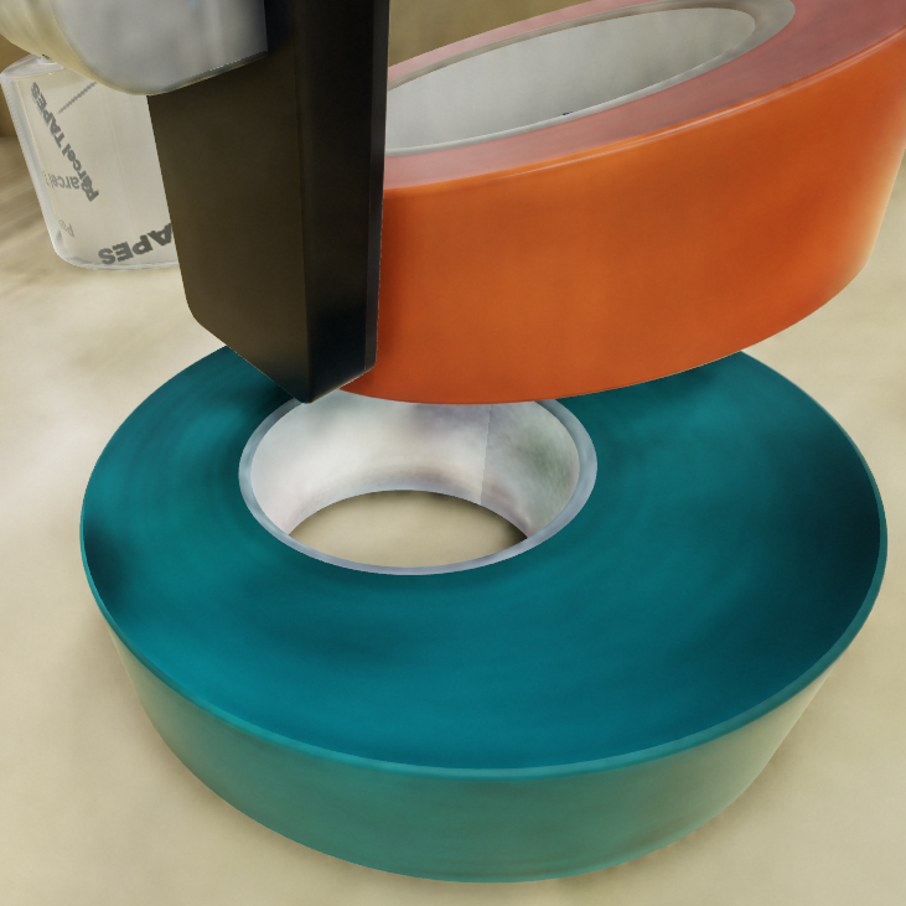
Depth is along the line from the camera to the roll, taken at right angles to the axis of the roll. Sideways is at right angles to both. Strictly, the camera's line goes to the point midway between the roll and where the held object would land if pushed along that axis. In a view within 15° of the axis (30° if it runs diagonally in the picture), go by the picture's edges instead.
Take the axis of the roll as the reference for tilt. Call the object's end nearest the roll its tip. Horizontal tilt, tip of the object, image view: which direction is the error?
Right
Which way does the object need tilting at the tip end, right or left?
Left
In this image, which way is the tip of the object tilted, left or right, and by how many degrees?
Right, 5 degrees
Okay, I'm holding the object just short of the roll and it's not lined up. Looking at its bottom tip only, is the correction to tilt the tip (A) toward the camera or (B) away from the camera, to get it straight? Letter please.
B
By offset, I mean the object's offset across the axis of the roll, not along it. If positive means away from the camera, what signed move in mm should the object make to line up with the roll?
-18 mm
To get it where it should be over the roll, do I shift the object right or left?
left
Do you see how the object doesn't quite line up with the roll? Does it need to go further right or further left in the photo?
It needs to go further left.
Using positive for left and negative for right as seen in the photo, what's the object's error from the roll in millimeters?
-10 mm
